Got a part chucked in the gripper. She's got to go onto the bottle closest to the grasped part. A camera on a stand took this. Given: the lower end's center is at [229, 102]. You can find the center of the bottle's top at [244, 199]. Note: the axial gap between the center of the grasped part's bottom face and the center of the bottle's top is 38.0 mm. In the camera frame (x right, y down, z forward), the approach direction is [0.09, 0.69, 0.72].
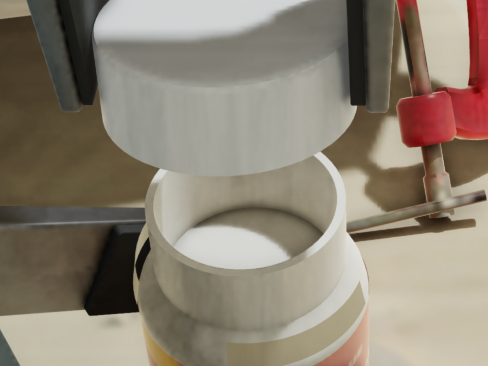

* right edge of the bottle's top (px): [346, 188]
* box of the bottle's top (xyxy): [144, 129, 346, 276]
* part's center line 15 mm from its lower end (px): [224, 38]
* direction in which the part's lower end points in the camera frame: [0.07, 0.81, 0.59]
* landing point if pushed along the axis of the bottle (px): [242, 227]

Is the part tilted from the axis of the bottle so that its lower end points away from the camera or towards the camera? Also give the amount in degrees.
towards, 10°

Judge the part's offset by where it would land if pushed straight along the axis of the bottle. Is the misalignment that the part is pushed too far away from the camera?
No

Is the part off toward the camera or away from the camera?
toward the camera

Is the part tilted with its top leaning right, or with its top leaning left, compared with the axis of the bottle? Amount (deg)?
right, 2°

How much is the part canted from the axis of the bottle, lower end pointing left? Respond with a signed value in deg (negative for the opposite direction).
+2
